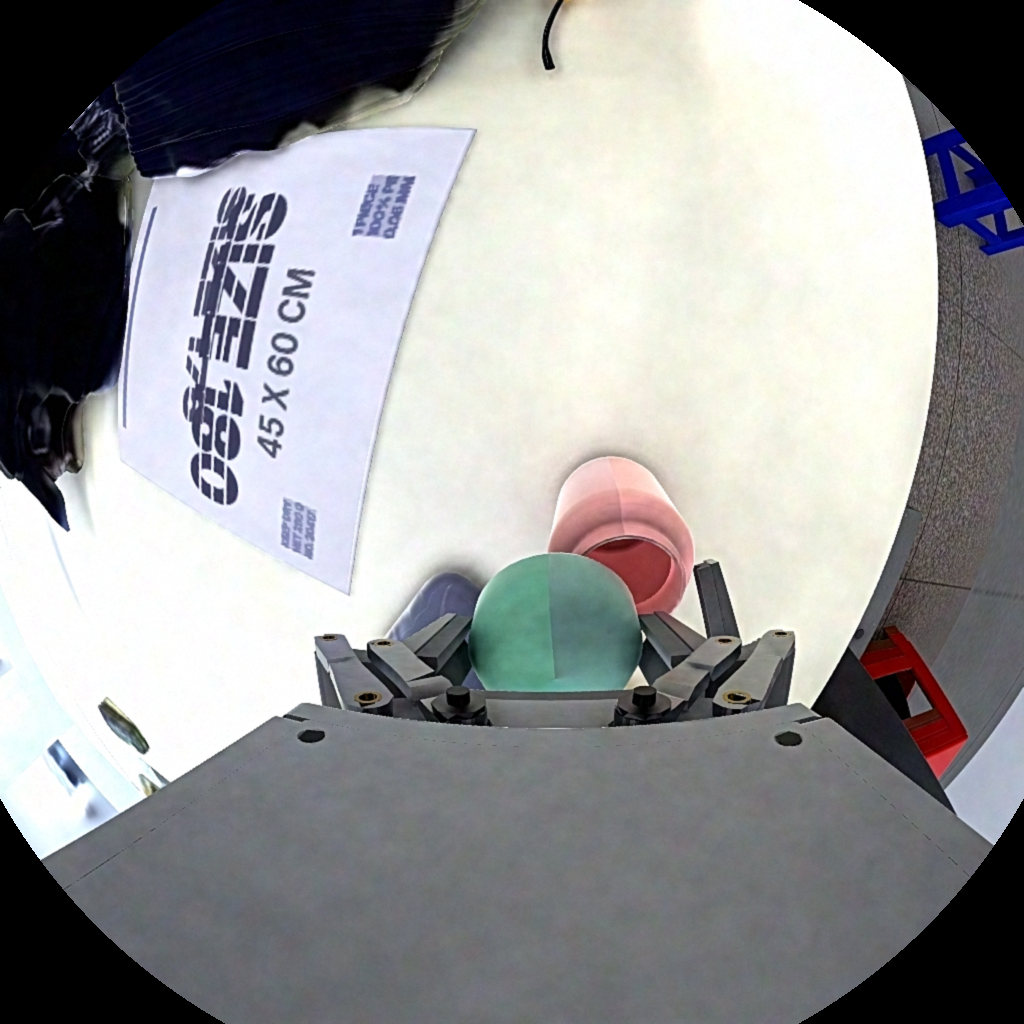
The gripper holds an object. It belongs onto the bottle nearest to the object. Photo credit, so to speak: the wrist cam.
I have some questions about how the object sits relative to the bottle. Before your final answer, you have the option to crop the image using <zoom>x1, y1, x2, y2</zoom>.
<zoom>410, 400, 800, 790</zoom>
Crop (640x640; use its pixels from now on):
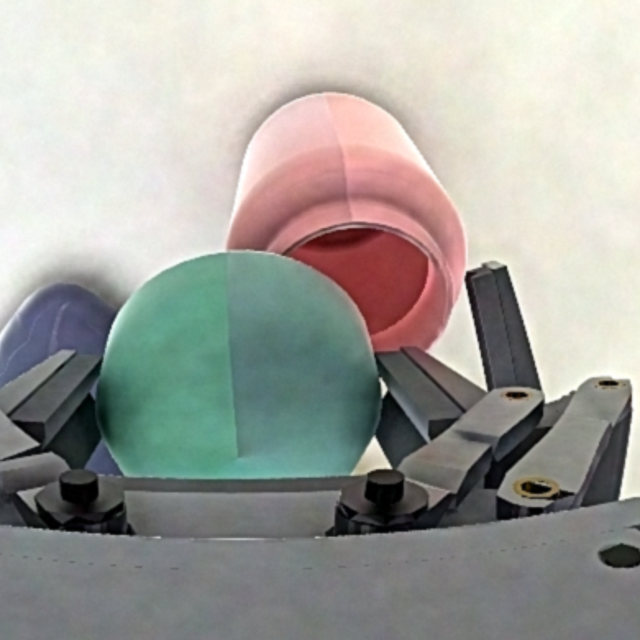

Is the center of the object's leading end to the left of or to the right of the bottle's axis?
Left

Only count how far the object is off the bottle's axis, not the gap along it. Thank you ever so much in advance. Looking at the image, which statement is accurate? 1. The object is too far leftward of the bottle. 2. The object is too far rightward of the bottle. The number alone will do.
1

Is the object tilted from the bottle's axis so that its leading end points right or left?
Left

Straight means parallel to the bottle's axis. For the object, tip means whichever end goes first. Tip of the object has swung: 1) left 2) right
1

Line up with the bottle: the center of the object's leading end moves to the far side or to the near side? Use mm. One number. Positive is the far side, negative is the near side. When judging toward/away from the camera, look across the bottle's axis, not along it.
-12
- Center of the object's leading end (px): (238, 361)
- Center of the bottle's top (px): (354, 307)
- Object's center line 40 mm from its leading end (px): (238, 455)
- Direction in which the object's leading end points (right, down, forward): [0.09, -0.32, 0.94]
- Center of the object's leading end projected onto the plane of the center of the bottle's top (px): (240, 346)
